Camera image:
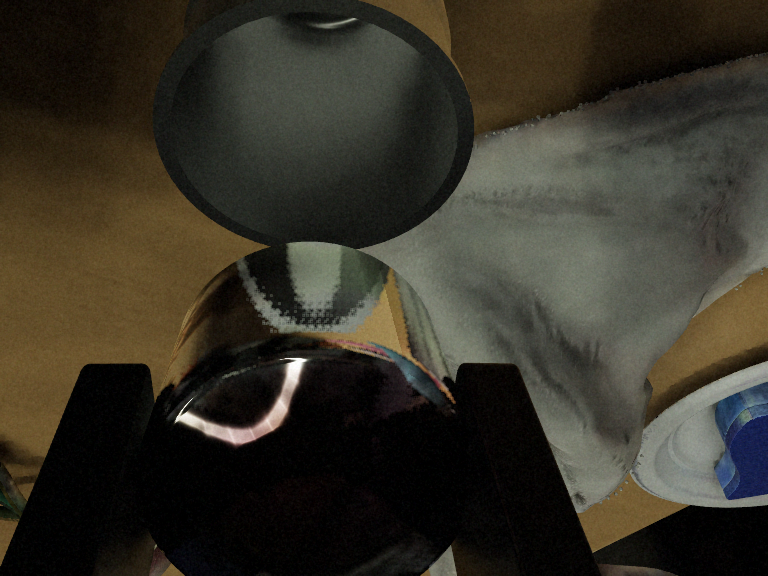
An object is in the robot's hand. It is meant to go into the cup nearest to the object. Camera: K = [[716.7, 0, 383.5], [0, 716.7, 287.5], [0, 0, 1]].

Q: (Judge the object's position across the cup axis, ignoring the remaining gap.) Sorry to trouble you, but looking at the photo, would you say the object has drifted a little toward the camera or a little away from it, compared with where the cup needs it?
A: away

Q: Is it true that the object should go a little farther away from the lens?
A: No

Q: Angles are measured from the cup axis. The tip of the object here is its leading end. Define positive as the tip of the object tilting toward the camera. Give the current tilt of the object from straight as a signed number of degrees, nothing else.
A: -26.9

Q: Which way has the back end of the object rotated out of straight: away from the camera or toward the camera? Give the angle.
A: Toward the camera, 26.9°

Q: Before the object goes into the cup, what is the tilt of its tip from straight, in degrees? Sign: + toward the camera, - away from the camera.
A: -26.9°
